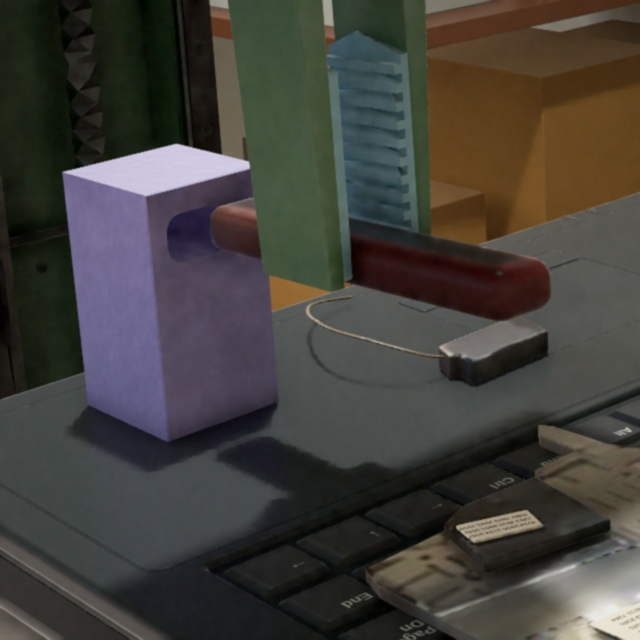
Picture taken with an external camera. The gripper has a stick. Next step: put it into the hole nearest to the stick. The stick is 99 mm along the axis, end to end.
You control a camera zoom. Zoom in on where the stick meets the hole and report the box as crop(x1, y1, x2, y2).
crop(120, 60, 440, 380)
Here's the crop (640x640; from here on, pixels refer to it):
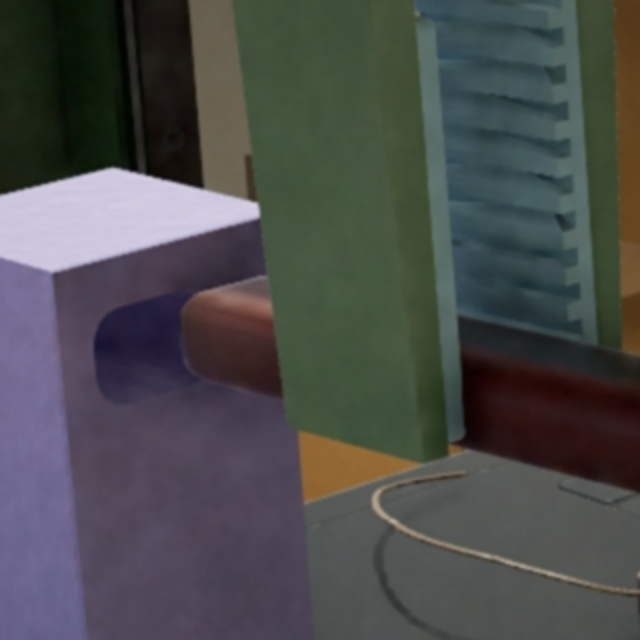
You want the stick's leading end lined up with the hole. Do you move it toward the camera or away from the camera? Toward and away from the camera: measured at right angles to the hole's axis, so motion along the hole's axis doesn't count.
toward
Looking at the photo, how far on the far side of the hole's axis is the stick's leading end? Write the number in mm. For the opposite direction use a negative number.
+5.9
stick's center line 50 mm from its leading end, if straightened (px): [499, 403]
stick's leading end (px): [221, 323]
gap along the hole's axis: 3.7 mm
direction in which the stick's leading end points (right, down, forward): [-0.63, -0.18, 0.75]
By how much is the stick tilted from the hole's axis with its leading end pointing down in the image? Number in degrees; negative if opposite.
+2
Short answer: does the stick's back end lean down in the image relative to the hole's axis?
no
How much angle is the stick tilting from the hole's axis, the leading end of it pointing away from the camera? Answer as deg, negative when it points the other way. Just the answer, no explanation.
+1
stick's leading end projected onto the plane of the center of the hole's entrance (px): [202, 318]
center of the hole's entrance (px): [153, 347]
